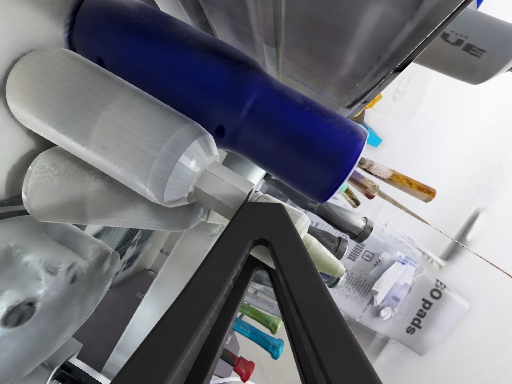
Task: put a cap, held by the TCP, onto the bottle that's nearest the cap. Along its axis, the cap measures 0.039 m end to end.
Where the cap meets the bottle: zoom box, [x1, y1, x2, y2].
[170, 130, 370, 330]
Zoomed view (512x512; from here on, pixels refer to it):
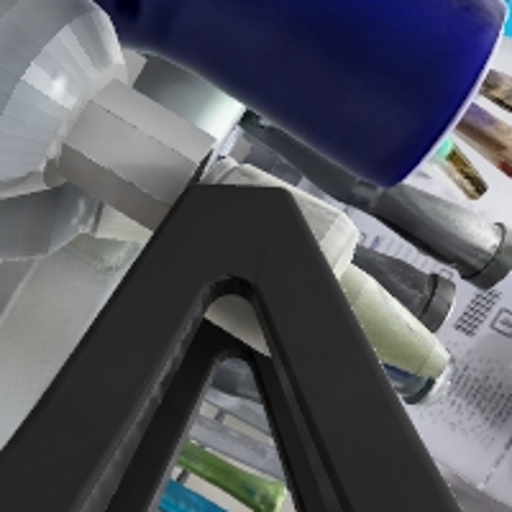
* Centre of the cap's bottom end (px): [199, 223]
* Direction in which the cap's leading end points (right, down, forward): [-0.85, -0.43, 0.31]
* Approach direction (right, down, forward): [-0.86, -0.51, 0.07]
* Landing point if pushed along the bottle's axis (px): [176, 209]

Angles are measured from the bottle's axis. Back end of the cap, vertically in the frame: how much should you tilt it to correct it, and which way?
2.2°, down

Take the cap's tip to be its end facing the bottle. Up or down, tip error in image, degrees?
Down 2.2°

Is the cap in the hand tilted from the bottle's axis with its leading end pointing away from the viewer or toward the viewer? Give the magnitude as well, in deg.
Away, 14.6°

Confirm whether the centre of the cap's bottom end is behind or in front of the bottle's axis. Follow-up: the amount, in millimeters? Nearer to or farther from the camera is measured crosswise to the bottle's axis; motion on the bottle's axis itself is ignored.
Unclear from this view: somewhere between 10 mm in front and 9 mm behind. I'd look again from closer, or from another side.
